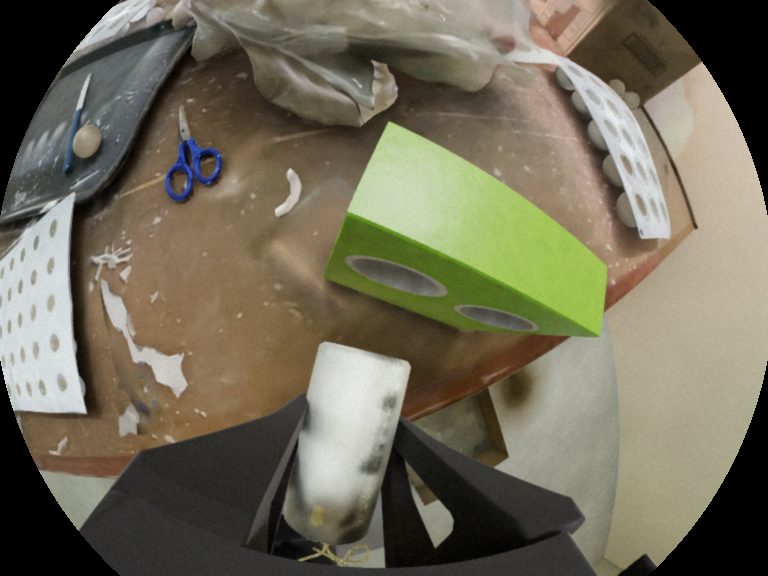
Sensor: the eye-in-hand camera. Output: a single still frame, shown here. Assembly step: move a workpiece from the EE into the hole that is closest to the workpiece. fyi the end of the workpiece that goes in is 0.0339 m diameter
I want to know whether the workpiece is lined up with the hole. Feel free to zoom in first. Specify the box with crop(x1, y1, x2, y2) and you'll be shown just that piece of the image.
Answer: crop(140, 116, 600, 576)
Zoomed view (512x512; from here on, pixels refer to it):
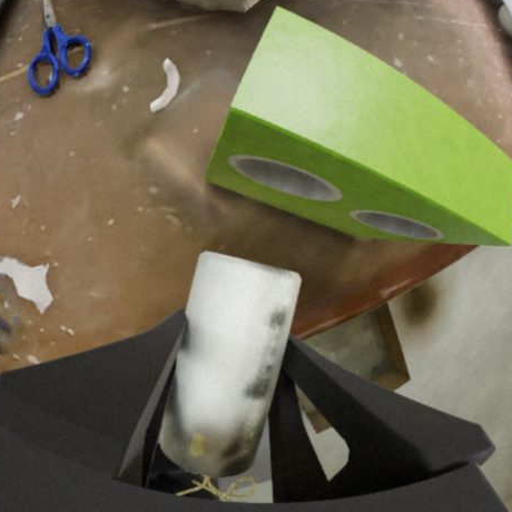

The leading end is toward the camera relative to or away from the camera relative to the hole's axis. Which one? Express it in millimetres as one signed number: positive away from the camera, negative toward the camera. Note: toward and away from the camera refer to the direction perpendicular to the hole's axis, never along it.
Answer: -0.8

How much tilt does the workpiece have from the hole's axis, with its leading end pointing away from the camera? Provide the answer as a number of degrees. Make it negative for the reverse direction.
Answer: 6

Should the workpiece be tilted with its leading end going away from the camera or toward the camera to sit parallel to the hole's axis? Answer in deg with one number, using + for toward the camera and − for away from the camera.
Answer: 6

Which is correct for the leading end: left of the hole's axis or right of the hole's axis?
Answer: Left

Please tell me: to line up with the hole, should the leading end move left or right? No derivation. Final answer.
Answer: Right

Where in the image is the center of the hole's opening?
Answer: [284, 180]

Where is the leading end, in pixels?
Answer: [251, 263]

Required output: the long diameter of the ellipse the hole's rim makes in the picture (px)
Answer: 103 px

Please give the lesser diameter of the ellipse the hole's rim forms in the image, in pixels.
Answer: 24 px

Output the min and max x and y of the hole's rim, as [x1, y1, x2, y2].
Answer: [235, 159, 333, 198]

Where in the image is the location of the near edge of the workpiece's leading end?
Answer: [251, 261]

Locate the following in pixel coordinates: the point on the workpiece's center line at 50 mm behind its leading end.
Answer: [218, 401]

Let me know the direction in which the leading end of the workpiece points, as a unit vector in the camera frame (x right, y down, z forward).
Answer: [0.22, -0.93, 0.28]

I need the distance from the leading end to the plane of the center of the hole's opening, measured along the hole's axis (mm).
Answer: 29.8 mm

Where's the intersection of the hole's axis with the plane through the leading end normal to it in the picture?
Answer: [256, 264]

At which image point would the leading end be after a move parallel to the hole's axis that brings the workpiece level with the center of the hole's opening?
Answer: [280, 178]

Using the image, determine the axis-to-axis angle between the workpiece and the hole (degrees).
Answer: 8 degrees
